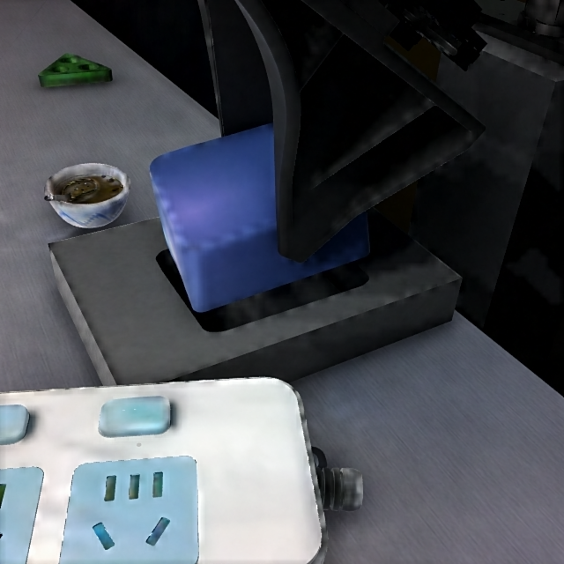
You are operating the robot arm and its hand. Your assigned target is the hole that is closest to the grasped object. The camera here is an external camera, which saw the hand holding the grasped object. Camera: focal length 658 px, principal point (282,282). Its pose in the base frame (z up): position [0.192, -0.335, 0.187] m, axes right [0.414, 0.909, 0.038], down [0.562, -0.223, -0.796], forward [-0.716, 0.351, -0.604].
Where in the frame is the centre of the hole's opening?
(260,267)
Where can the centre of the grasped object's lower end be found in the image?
(262,241)
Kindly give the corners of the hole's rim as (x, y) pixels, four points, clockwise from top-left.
(150,253), (301,213), (374,281), (207,336)
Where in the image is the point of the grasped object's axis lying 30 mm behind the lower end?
(253,184)
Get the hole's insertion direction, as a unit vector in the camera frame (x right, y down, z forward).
[-0.04, 0.80, 0.60]
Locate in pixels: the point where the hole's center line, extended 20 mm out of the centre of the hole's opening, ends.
(261,227)
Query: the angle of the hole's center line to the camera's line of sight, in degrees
54 degrees
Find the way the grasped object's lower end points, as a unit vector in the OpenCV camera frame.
[0.09, 0.68, 0.72]
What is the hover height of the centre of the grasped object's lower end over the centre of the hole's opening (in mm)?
11.0 mm
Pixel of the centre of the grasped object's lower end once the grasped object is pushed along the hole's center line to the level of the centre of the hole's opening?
(261,262)
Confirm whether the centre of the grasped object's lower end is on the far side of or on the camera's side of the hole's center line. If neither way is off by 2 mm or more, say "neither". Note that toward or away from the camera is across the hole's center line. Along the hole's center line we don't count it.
far side
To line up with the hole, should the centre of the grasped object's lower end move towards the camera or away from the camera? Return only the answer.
towards
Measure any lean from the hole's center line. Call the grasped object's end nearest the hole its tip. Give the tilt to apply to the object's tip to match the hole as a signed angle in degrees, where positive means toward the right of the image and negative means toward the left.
-8°
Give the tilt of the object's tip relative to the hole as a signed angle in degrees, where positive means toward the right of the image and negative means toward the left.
+8°
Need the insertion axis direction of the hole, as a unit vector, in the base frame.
[0.00, 0.00, -1.00]
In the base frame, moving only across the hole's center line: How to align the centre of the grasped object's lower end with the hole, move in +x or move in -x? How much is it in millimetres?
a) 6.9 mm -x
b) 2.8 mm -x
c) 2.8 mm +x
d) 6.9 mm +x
c
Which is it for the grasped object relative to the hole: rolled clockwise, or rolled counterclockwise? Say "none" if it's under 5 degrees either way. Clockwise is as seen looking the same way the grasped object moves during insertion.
clockwise
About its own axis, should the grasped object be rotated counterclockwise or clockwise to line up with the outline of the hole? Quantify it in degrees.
counterclockwise, 9 degrees
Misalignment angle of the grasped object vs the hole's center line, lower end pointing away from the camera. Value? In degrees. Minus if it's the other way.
9
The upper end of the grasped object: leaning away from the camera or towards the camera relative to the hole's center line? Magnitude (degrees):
towards, 9 degrees
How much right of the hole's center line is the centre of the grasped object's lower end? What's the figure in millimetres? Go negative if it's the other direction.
0.5
